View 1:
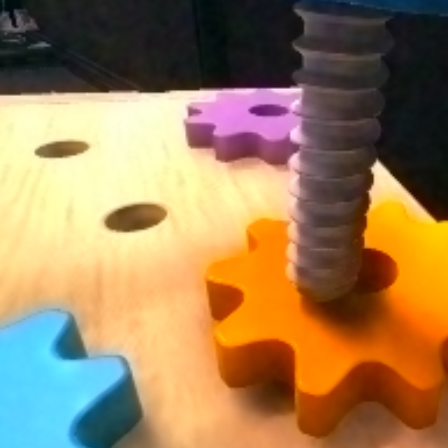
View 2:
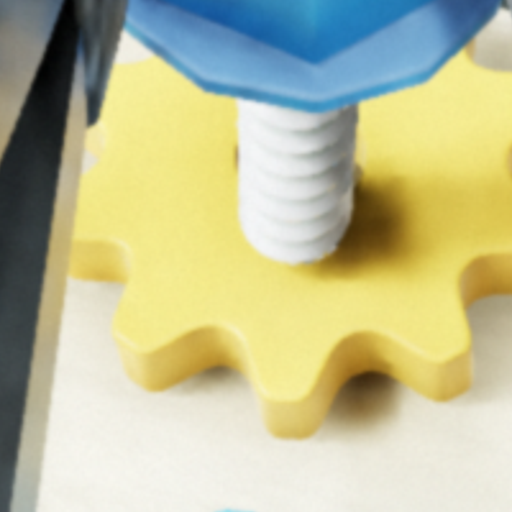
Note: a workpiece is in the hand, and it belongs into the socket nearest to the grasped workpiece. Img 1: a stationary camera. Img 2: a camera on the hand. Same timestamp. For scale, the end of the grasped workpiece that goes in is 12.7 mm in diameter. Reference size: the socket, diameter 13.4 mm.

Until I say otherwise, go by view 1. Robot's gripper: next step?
Swing the workpiece's rear end 3.7° left and 3.9° farther from the camera, pivoting on its lower end. Shift the workpiece 0.6 cm right and 0.5 cm farther from the camera. Then slide it straight in.
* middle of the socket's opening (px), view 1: (362,268)
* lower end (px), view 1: (326,278)
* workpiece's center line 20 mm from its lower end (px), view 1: (335,178)
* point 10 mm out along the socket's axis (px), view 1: (364,222)
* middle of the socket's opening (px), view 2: (300,153)
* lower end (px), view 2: (295,214)
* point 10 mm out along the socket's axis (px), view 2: (292,101)
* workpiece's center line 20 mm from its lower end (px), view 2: (298,106)
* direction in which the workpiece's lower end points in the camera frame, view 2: [0.02, 0.65, 0.76]
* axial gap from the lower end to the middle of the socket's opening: 0.2 cm
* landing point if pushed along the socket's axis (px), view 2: (296,222)
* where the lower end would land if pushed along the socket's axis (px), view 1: (326,286)
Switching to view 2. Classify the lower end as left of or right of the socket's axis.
left
